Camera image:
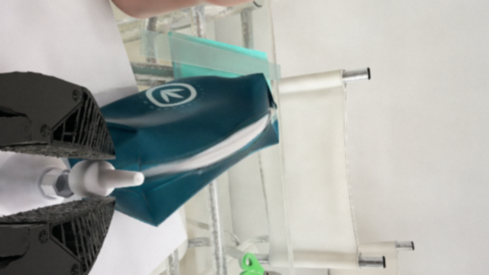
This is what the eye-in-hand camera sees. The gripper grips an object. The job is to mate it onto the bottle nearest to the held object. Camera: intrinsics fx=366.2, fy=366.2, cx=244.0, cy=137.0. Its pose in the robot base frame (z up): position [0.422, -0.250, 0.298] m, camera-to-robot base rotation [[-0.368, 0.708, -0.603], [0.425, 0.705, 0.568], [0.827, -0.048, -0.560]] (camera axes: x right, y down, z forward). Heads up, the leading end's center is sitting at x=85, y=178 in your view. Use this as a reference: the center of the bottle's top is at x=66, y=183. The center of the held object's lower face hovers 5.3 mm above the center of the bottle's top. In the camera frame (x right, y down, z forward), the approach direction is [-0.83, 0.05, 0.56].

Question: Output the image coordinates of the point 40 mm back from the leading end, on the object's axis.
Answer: x=136, y=178
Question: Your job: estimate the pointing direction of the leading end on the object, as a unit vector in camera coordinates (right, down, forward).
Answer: [-0.83, 0.07, 0.56]
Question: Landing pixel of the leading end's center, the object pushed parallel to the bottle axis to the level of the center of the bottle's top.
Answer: x=79, y=178
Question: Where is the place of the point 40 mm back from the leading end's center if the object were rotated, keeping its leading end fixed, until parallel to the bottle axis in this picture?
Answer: x=136, y=180
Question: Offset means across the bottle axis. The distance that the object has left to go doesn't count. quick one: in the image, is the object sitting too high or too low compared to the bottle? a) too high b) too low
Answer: a
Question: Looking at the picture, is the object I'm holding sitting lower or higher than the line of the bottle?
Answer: higher
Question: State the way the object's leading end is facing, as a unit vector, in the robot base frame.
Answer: [0.01, 0.01, -1.00]
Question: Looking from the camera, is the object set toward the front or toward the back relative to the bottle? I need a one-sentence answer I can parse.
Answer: It is set toward the back.
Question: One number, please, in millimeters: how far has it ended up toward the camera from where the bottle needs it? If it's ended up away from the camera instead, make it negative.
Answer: -6.7 mm
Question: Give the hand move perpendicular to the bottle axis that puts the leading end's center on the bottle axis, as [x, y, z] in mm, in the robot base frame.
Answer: [6.3, -3.6, 0.0]
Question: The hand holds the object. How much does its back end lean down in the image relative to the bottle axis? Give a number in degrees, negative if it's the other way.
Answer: -1.1
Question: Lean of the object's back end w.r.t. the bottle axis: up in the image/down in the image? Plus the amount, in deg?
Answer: up, 1.1°
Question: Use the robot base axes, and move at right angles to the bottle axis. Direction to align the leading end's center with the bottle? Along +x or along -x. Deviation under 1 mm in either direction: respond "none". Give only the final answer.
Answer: +x
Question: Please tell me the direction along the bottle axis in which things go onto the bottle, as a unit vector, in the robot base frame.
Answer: [0.00, 0.00, -1.00]
